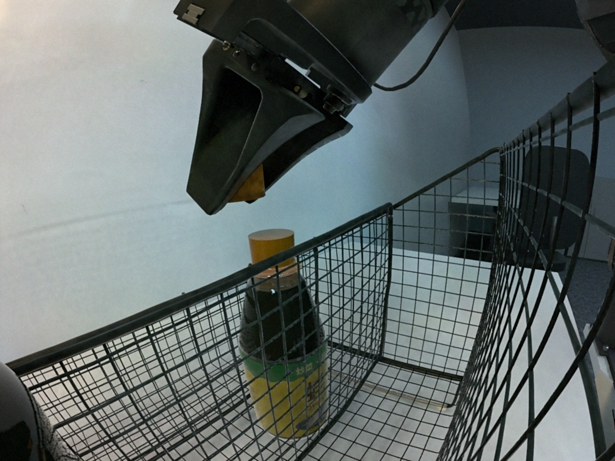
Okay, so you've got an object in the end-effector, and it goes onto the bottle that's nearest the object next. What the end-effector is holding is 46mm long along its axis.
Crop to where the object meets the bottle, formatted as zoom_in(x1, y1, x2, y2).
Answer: zoom_in(140, 150, 300, 310)
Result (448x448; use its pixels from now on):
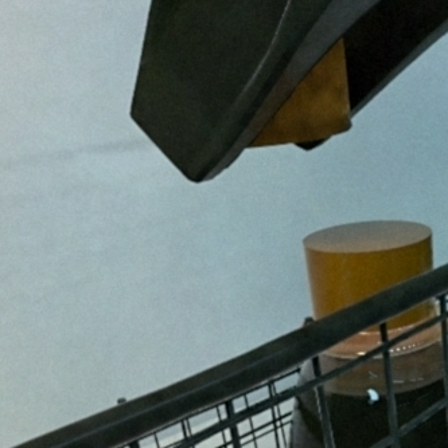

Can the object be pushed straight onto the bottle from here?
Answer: No. Move the object 1.63 cm right and 0.42 cm toward the camera. Then slide it straight on.
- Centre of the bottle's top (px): (367, 235)
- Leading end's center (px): (273, 136)
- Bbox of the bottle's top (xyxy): [302, 220, 431, 252]
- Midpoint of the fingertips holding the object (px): (226, 126)
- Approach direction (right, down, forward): [0.06, 0.97, 0.23]
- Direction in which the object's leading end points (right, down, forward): [0.06, 0.97, 0.25]
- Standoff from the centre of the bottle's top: 2.03 cm
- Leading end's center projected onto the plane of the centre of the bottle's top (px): (284, 238)
